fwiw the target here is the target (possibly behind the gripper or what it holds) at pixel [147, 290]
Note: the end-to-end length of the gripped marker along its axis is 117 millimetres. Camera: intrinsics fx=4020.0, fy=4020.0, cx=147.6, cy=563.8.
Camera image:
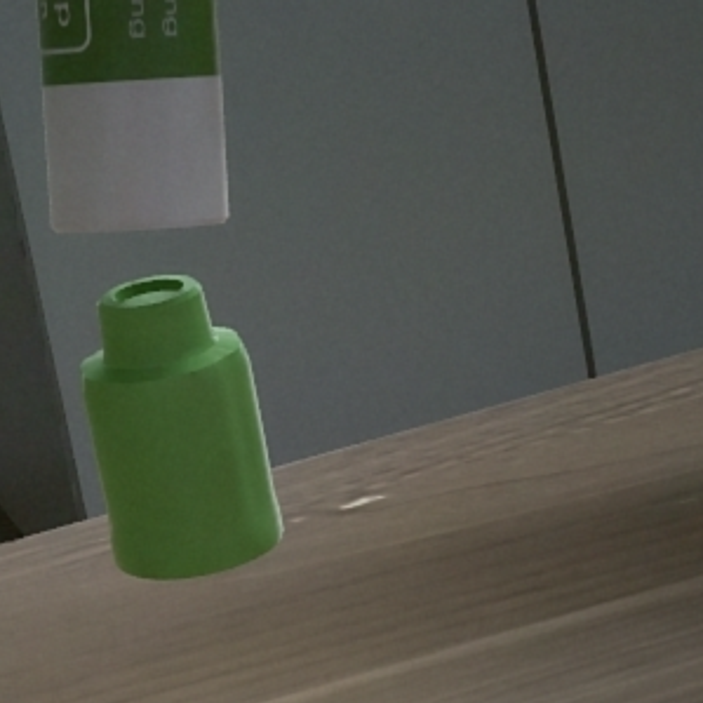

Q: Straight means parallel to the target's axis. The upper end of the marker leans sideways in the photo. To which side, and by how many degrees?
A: Right, 8°
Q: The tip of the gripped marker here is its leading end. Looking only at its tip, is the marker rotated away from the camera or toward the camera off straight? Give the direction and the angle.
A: Toward the camera, 14°
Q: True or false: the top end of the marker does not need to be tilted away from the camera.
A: True
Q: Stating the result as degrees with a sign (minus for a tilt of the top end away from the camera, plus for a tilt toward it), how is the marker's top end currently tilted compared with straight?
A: -14°
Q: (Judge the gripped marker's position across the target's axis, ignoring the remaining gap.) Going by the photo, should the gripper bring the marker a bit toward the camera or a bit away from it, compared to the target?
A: A bit away from the camera, 5.3 mm.
